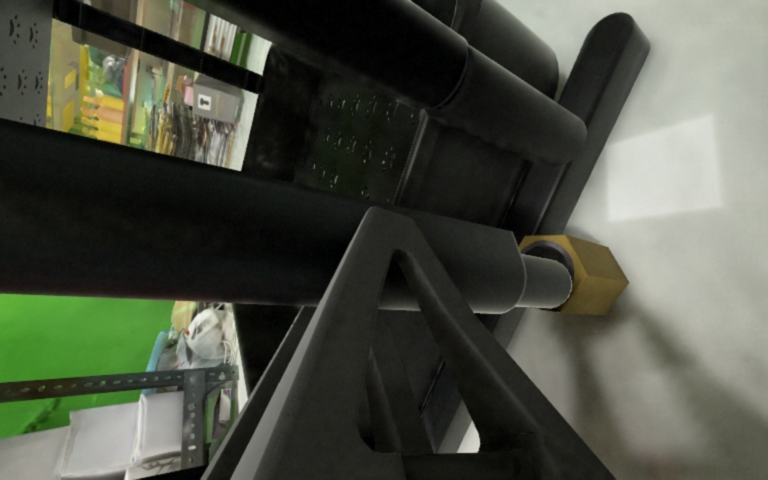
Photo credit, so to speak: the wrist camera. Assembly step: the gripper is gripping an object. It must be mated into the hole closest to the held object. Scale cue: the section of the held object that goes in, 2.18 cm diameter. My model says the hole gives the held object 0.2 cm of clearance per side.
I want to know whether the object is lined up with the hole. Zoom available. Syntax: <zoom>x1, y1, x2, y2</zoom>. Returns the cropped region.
<zoom>390, 210, 620, 440</zoom>
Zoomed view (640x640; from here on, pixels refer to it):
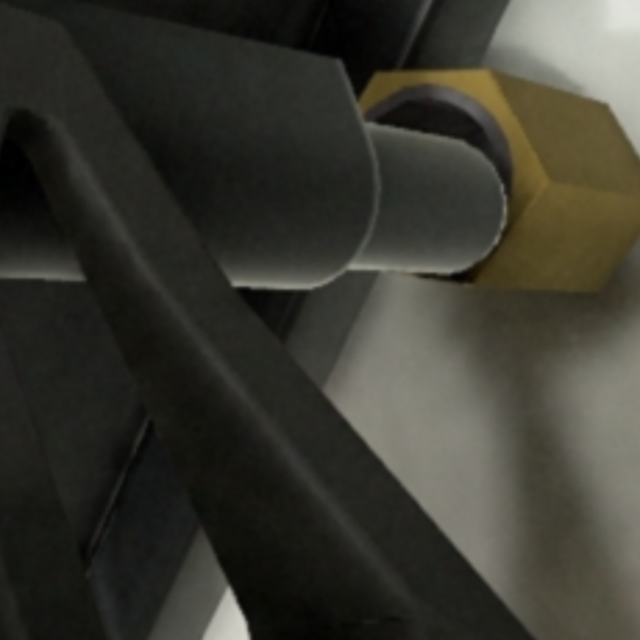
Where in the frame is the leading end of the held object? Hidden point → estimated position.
(442, 204)
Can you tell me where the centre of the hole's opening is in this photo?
(420, 172)
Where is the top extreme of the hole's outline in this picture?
(430, 97)
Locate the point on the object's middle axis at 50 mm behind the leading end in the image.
(209, 177)
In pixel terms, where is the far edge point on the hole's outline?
(354, 163)
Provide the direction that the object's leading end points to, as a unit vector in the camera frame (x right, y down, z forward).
[0.86, 0.14, 0.48]
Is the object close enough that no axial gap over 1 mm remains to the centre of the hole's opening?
no
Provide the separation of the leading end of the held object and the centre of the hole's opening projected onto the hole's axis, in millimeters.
8.8 mm
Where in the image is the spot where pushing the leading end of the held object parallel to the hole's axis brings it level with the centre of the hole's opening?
(471, 208)
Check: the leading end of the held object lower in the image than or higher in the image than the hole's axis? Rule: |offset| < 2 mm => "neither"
lower
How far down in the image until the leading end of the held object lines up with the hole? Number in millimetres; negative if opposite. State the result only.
-4.9
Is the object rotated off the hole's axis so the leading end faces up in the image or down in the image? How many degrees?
up, 1 degree
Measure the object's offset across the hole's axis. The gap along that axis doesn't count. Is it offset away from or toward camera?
Toward
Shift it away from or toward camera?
Away
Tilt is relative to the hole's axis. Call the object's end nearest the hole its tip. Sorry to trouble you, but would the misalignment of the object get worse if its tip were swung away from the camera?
No
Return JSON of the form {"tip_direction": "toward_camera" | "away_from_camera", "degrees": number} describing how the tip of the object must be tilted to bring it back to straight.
{"tip_direction": "away_from_camera", "degrees": 4}
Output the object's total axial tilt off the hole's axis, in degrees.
4 degrees
